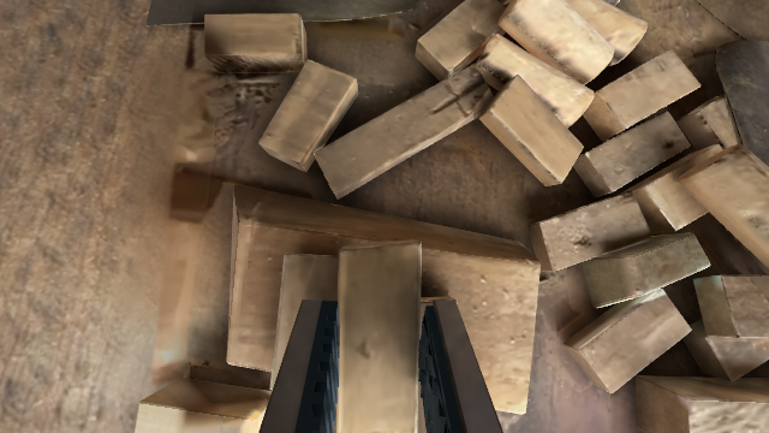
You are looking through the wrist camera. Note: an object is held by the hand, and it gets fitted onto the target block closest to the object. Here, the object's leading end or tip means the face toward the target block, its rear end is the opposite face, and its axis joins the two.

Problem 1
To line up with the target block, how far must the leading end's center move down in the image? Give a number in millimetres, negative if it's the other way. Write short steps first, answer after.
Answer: Leading end at [377, 324], target block at [313, 321]
Gap along the axis ≈ 5.6 mm
Pushed straight on, it lands at [377, 320]
Its miss has a component of 0.1 px up in the image
Scale that way ≈ 3.17 px/mm
Offset = 0.1 / 3.17 = 0.0 mm
So: 0.0

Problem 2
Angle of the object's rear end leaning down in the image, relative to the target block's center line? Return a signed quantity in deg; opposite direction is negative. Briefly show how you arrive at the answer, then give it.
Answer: Leading end at [377, 324]
10 mm back along its center line: [378, 337]
If it were straight, that would be at [377, 331]
The difference has a component of 5.8 px down in the image
At about 3.8 px/mm, that's 5.8 / 3.8 = 1.5 mm
Its rear end leans asin(1.5 / 10) = 9° that way, so its leading end points up in the image
So: +9

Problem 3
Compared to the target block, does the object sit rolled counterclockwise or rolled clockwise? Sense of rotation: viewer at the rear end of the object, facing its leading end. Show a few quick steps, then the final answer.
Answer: Across its leading end, its midline runs from [341, 323] to [413, 324]
Matched to the target block, that would run from [341, 322] to [413, 325]
So it's rolled about 2° counterclockwise
So: counterclockwise

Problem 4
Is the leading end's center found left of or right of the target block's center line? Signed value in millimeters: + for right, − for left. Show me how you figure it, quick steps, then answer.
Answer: Leading end at [377, 324], target block at [313, 321]
Gap along the axis ≈ 5.6 mm
Pushed straight on, it lands at [377, 320]
Its miss has a component of 64.2 px right
Scale that way ≈ 3.03 px/mm
Offset = 64.2 / 3.03 = 21.2 mm
So: +21.2
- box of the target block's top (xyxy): [267, 251, 355, 396]
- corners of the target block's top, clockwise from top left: [282, 251], [355, 255], [346, 396], [267, 393]
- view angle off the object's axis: 20°
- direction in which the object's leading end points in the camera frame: [-0.04, 0.02, 1.00]
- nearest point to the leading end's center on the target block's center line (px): [309, 324]
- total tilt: 9°
